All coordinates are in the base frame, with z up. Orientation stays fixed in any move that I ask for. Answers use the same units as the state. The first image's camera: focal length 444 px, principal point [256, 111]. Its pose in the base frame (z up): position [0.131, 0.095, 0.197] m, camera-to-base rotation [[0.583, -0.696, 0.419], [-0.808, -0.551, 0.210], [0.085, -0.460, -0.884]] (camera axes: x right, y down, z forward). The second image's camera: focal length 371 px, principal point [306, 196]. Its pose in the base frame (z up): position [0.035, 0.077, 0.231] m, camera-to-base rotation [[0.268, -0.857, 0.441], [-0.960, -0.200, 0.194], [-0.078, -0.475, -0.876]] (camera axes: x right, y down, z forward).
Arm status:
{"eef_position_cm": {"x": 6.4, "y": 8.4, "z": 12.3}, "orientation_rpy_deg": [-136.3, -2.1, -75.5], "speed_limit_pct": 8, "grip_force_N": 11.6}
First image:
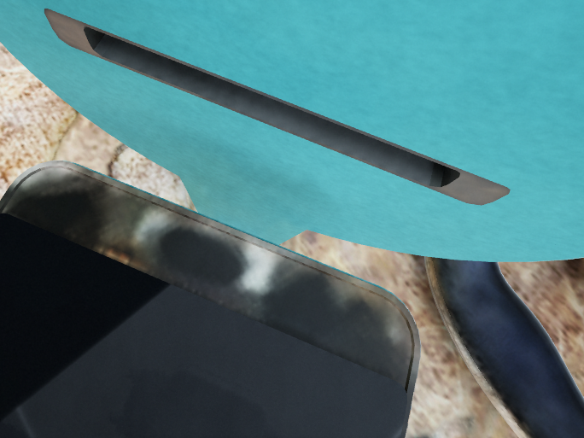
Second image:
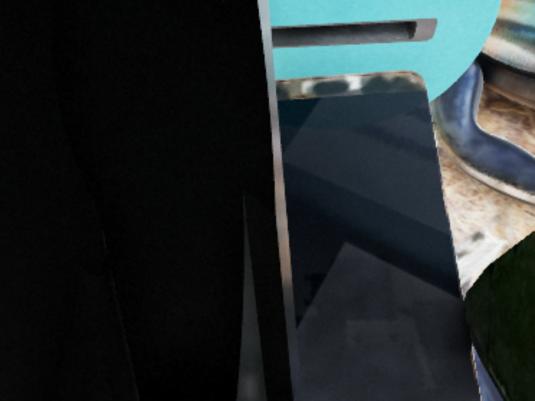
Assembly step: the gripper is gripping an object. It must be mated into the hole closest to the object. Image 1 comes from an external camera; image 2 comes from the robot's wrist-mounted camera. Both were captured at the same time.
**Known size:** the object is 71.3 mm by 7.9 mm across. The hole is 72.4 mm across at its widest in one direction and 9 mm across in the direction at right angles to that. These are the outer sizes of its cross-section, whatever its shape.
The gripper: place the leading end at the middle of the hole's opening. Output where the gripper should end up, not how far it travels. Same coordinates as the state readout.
{"x": 8.4, "y": 9.1, "z": 12.8}
